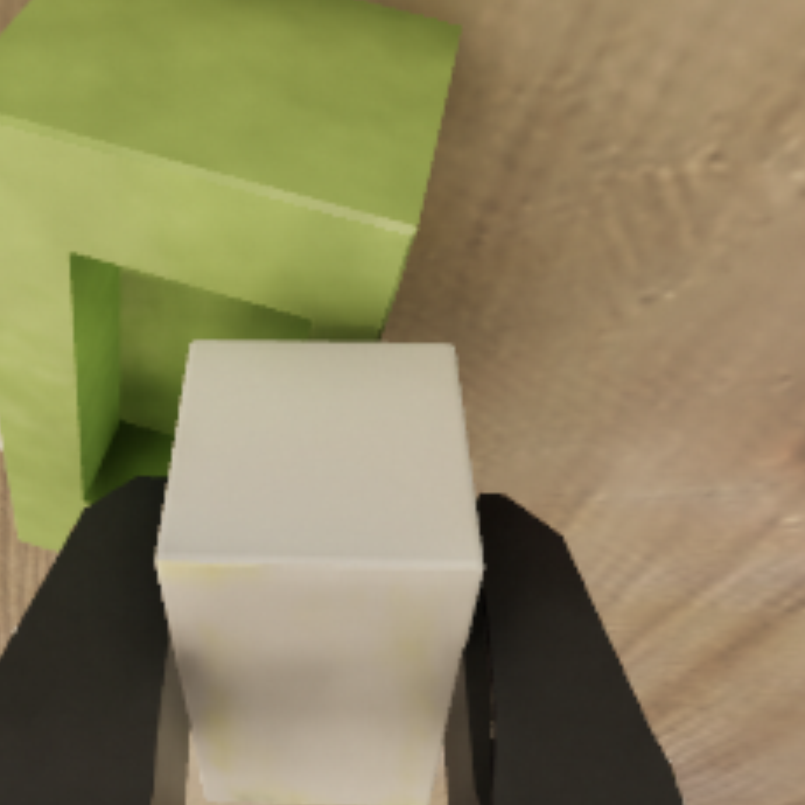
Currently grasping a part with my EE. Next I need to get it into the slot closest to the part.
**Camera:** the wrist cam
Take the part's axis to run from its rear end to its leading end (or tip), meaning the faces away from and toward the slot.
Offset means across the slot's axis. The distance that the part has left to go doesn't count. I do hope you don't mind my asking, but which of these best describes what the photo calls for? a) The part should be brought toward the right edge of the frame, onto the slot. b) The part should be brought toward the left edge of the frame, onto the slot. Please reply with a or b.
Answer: b

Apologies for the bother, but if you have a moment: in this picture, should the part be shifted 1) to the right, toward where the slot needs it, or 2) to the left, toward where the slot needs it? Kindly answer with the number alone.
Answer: 2

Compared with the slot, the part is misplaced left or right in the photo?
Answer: Right

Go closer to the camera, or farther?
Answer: Farther.

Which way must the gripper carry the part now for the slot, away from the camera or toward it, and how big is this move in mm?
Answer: Away from the camera, 5 mm.

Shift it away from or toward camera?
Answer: Away

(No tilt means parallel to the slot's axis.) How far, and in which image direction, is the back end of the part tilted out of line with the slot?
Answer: 11° to the right

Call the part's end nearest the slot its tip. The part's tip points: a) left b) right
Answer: a

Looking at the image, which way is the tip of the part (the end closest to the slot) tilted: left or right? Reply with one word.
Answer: left

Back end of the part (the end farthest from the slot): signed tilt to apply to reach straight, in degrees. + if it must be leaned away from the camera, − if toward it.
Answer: 6°

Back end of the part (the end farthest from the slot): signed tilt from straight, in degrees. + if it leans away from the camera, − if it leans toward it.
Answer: -6°

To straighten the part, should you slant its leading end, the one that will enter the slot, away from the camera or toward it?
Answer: toward

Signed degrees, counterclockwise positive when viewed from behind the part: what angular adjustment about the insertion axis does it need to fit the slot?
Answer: -9
